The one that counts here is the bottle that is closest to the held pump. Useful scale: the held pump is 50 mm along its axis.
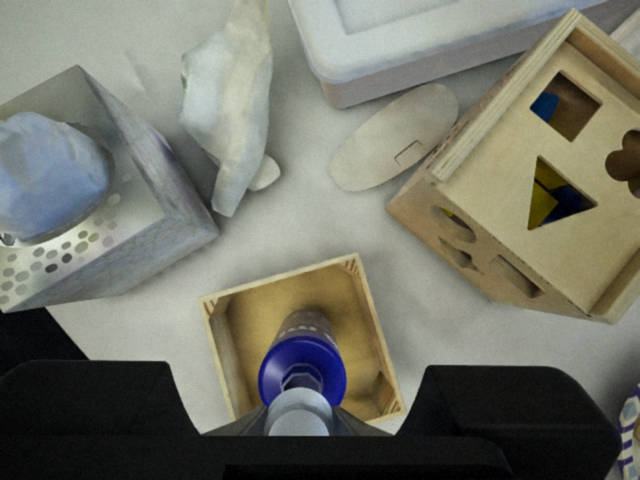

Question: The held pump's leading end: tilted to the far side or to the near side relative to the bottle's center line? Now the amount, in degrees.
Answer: Far side, 1 deg

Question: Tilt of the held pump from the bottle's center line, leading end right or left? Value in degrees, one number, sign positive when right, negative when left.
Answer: 0

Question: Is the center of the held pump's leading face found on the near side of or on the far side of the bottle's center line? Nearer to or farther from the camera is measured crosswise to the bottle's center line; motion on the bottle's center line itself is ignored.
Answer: Near side

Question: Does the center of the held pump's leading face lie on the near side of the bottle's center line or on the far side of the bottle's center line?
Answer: Near side

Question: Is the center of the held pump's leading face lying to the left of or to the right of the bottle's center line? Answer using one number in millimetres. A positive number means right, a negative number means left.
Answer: 0.2

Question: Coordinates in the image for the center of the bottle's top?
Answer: (301, 393)

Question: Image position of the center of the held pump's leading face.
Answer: (299, 422)

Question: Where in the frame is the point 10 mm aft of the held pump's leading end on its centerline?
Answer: (299, 433)

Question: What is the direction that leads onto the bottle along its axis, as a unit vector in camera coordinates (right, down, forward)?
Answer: [-0.03, 0.07, 1.00]

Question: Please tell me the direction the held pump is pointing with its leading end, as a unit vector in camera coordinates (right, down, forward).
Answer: [-0.03, 0.08, 1.00]

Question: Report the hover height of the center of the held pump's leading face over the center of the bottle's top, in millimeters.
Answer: 40.8 mm

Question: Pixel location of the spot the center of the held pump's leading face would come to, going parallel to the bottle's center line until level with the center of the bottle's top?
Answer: (302, 389)

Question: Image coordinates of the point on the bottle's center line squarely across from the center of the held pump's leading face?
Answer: (299, 427)

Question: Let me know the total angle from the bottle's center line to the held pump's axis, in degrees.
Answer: 1 deg
